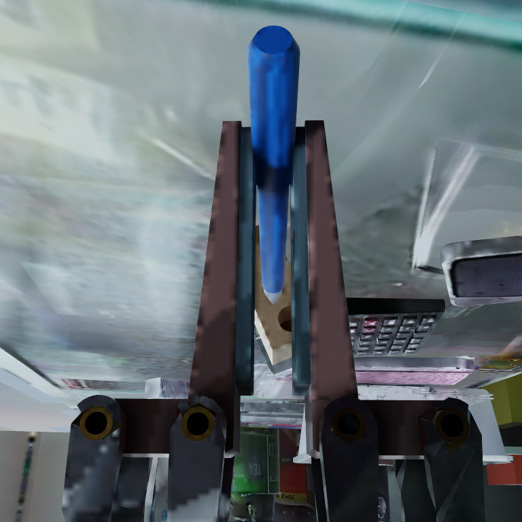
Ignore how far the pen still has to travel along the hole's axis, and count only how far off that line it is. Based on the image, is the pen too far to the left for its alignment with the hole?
Yes
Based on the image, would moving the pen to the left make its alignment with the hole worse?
Yes
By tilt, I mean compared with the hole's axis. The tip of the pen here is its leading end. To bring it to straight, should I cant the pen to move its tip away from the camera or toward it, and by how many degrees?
Tip away from the camera, 2°
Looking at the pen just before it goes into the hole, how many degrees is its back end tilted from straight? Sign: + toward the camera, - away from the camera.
-2°
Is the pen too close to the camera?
Yes.
